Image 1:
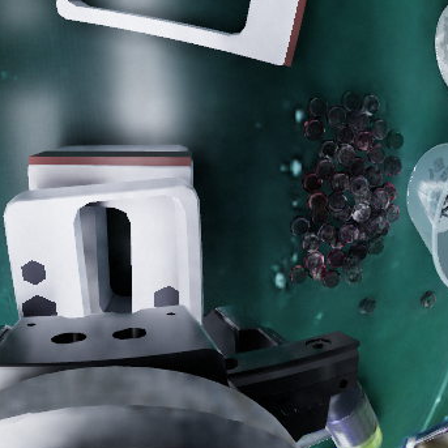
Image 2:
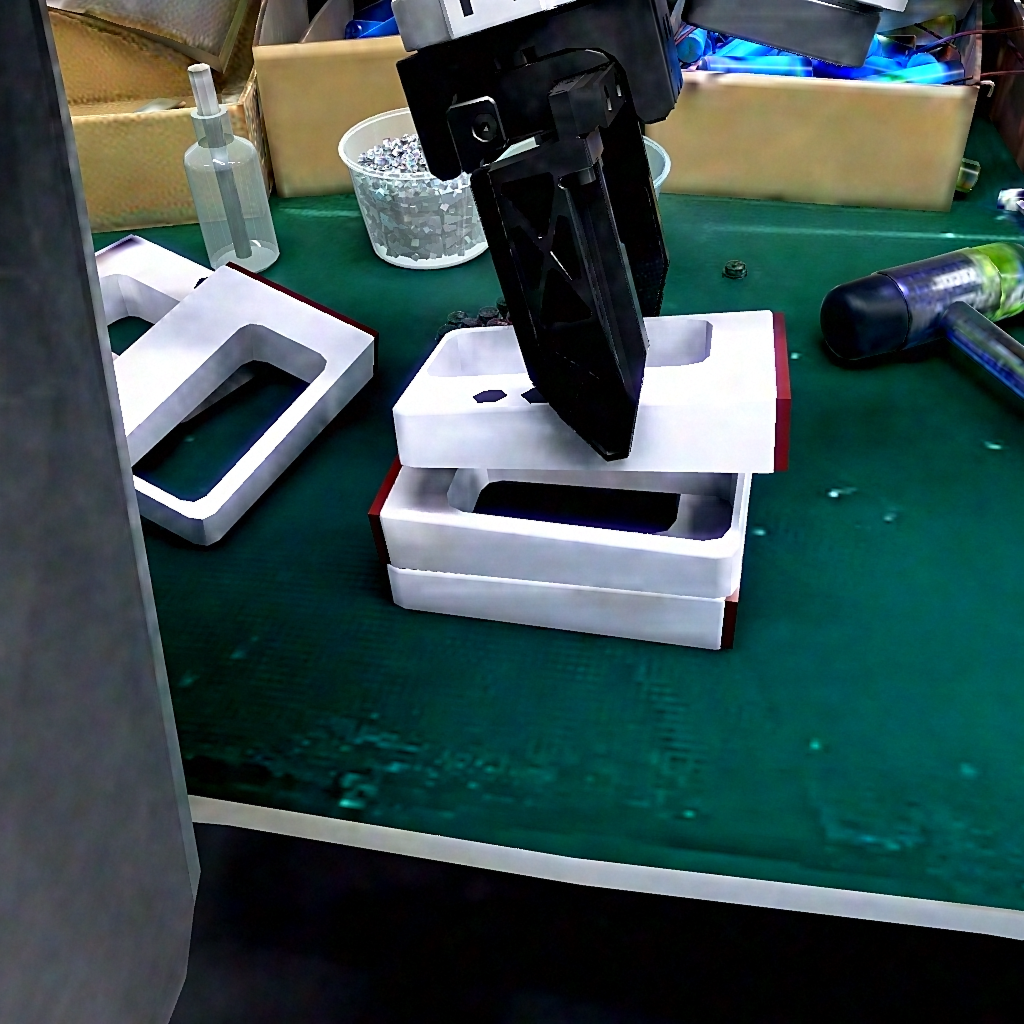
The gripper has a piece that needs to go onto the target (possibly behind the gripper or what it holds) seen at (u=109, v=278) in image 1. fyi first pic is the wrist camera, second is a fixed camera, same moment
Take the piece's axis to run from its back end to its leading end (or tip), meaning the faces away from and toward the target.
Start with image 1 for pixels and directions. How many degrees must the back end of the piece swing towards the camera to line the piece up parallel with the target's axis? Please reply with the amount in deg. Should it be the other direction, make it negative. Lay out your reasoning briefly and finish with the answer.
Leading end at [111, 308]
10 mm back along its center line: [112, 320]
If it were straight, that would be at [106, 322]
The difference has a component of 3.3 px closer to the camera
At about 2.11 px/mm, that's 3.3 / 2.11 = 1.6 mm
Its back end leans asin(1.6 / 10) = 9° that way, so its leading end points farther from the camera
Answer: -9
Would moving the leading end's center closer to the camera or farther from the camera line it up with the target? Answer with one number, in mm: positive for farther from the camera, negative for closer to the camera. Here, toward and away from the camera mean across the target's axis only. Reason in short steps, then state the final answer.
Image 1: leading end at [111, 308], target at [109, 278]
Image 2: leading end at [598, 418], target at [572, 457]
Let g be the gap along the axis, d the offset away from image 1's camera, and s the offset to the right in image 1
s ≈ 6.0 mm
In image 1 it looks 10.8 mm out along the axis: 0.51 g + 0.86 d - 0.03 s = 10.8
In image 2 it looks 10.9 mm out along the axis: 0.77 g - 0.36 d + 0.52 s = 10.9
Solving: g = 12.6 mm, d = 5.3 mm
Answer: -5.3
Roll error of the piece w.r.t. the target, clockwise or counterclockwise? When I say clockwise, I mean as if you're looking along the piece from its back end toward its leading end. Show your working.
Across its leading end, its midline runs from [30, 313] to [194, 299]
Matched to the target, that would run from [29, 309] to [194, 304]
So it's rolled about 4° counterclockwise
Answer: counterclockwise
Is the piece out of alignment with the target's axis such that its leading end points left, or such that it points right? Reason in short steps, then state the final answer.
Leading end at [111, 308]
10 mm back along its center line: [112, 320]
If it were straight, that would be at [106, 322]
The difference has a component of 4.9 px right
At about 2.65 px/mm, that's 4.9 / 2.65 = 1.8 mm
Its back end leans asin(1.8 / 10) = 10° that way, so its leading end points left
Answer: left
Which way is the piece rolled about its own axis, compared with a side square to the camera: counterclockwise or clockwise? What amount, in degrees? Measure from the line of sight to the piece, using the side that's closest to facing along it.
3 degrees counterclockwise
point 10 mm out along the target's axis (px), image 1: [104, 289]
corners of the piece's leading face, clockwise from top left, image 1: [11, 191], [189, 175], [194, 395], [48, 406]
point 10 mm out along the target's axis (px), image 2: [571, 430]
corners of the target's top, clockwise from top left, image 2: [437, 375], [758, 405], [738, 559], [369, 513]
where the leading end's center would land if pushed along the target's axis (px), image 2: [598, 452]
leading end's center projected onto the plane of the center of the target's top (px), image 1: [118, 293]
